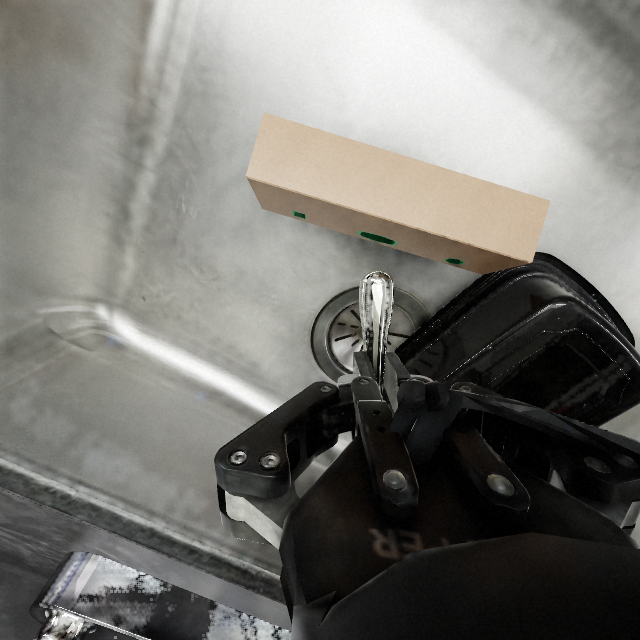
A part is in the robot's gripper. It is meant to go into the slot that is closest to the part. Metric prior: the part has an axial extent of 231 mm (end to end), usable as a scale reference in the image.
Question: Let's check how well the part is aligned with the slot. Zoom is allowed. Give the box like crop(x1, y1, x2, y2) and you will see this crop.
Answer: crop(260, 220, 480, 440)
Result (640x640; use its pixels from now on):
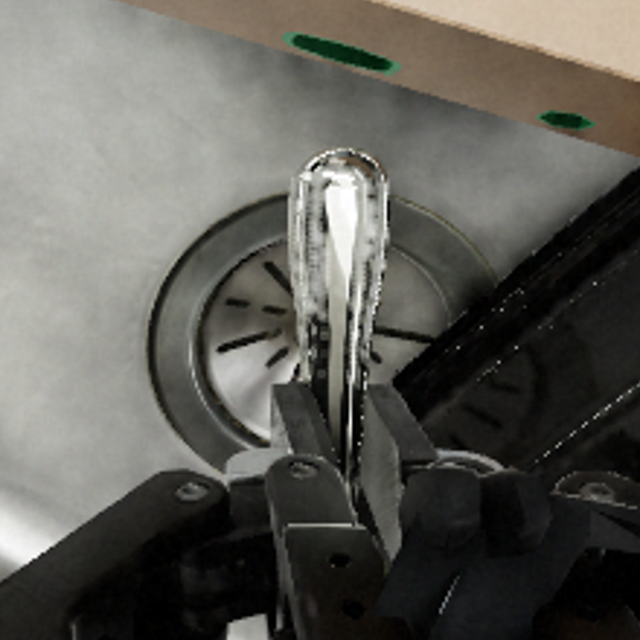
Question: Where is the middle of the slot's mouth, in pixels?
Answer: (341, 53)
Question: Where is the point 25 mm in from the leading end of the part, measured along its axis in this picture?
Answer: (337, 266)
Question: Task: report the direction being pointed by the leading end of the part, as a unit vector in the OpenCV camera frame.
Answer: [0.01, -0.99, -0.11]
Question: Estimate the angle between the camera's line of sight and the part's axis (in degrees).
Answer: 86
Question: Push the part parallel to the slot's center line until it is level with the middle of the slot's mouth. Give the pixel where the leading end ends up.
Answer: (367, 51)
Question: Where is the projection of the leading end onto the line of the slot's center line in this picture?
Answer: (315, 143)
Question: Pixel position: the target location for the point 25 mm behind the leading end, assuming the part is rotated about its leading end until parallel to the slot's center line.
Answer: (306, 261)
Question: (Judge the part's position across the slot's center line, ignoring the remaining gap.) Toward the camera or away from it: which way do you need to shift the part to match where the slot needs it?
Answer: Away
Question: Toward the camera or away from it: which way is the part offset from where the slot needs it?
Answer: Toward
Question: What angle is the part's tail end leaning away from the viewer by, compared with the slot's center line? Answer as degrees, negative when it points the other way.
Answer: 8
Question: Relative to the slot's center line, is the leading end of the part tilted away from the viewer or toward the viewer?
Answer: toward
